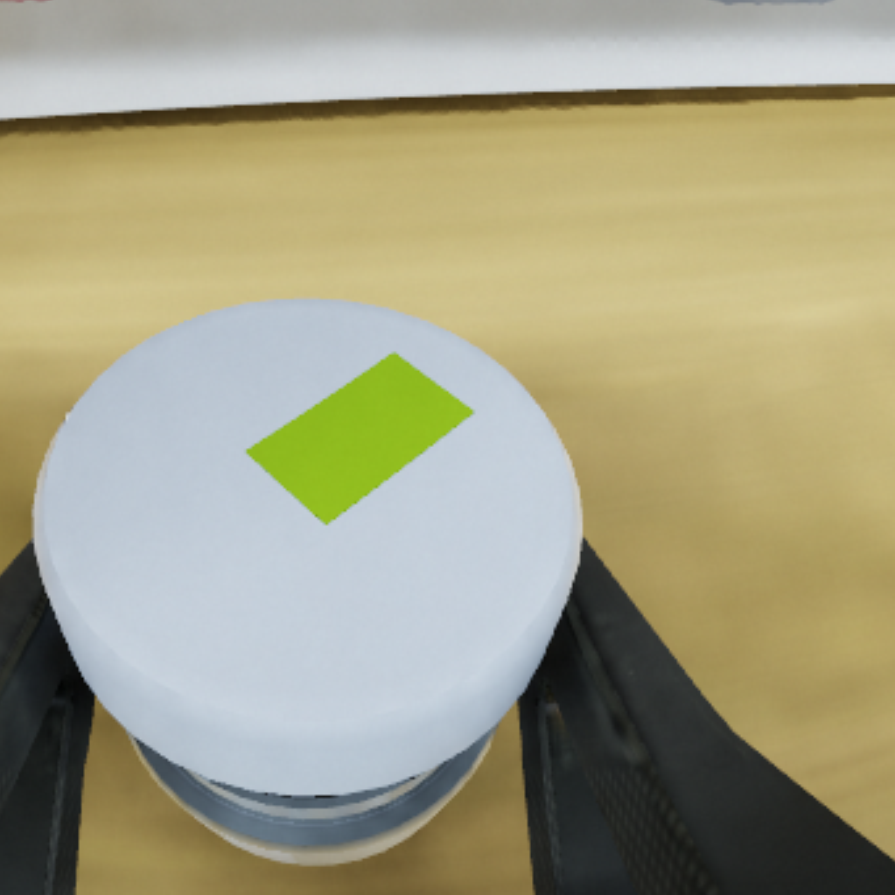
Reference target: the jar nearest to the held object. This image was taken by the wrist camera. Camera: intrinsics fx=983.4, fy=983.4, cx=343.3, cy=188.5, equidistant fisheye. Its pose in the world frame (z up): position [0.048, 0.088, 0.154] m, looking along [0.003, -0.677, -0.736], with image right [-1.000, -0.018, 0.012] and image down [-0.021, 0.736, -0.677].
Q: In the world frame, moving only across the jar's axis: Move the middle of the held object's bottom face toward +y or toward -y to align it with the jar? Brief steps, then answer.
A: Move to the right ≈ -0.3 mm, along [-1.00, -0.09, 0.00]
Move away from the viewer ≈ -0.7 mm, along [0.09, -1.00, 0.00]
y: -0.3 × -0.09 + -0.7 × -1.0 = 0.7 mm
Answer: +y
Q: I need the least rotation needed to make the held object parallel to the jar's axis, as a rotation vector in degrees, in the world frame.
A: [-11, 1, 0]
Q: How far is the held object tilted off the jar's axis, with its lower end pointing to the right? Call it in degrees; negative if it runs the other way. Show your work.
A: Lower end at (307, 565)
10 mm back along its center line: (307, 504)
If it were straight, that would be at (304, 524)
The difference has a component of 4.2 px to the right
At about 11.78 px/mm, that's 4.2 / 11.78 = 0.4 mm
Its upper end leans asin(0.4 / 10) = 2° that way, so its lower end points to the left
Answer: -2
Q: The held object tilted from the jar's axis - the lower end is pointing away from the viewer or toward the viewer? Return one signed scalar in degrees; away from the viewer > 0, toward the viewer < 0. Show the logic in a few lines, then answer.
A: If it were straight, the held object would be seen about 21° from end-on
It's seen about 32° from end-on
Its upper end leans 32 - 21 = 11° away from the viewer, so its lower end points toward the viewer
Answer: -11
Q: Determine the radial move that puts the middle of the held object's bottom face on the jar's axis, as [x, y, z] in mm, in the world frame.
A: [0.2, 0.7, 0.0]
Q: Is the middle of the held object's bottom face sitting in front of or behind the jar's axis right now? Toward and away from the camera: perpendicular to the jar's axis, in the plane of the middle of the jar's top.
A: Behind
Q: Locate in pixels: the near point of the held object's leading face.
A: (325, 799)
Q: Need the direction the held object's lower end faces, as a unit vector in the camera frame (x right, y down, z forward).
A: [-0.03, 0.81, 0.59]
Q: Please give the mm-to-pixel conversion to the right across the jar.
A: 9.3
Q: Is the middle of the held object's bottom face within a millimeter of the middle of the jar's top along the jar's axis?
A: No
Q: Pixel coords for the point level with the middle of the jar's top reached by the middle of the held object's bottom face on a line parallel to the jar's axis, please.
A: (310, 619)
